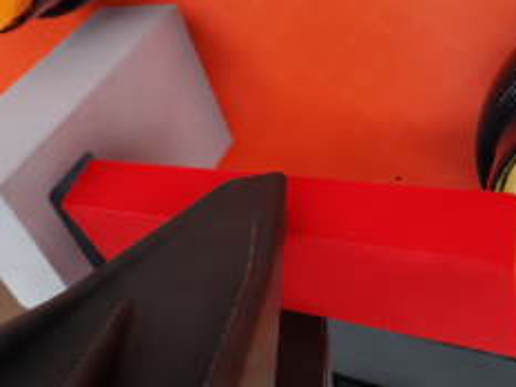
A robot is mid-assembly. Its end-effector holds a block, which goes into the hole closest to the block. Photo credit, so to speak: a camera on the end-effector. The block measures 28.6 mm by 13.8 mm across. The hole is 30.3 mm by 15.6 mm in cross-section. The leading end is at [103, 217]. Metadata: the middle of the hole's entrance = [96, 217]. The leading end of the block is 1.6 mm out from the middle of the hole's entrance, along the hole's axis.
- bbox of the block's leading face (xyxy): [56, 156, 142, 276]
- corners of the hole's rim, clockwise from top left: [89, 148], [139, 235], [103, 283], [45, 196]
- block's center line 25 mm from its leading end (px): [190, 230]
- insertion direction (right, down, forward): [-0.81, -0.04, 0.58]
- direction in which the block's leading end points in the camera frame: [-0.85, 0.00, 0.53]
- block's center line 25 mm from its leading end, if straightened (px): [186, 236]
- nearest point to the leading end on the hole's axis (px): [101, 218]
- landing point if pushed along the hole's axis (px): [98, 216]

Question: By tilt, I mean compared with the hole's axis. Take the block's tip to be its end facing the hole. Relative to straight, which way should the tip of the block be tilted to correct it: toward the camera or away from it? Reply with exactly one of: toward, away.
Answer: away

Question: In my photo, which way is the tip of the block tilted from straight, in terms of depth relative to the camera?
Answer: Toward the camera

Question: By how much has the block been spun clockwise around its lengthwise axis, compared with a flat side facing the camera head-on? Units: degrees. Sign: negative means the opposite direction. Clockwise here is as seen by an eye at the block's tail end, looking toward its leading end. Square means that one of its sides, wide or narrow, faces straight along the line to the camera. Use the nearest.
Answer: 31

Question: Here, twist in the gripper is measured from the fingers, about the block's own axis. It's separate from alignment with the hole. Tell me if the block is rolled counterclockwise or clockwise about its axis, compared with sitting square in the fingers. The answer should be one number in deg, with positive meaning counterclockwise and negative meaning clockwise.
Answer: 7

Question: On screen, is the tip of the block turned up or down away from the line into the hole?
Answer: down

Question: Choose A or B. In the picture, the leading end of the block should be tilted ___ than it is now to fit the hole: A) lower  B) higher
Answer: B

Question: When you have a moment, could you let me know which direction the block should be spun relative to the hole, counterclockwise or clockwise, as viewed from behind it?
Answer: Clockwise

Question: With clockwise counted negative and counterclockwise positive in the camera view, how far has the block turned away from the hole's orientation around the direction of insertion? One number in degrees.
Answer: +6°
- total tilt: 4°
